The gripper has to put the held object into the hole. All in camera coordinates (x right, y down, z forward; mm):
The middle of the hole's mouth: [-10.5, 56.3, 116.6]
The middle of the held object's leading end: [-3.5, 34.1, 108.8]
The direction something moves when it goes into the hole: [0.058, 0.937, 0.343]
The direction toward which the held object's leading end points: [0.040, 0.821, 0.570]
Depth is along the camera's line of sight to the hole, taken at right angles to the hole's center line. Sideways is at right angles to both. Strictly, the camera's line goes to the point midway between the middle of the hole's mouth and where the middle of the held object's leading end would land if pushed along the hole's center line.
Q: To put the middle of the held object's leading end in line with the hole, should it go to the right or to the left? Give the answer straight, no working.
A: Left

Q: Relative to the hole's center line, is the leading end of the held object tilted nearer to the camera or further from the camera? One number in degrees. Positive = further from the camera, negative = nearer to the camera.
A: 15

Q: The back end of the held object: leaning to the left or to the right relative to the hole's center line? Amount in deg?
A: Left, 1°
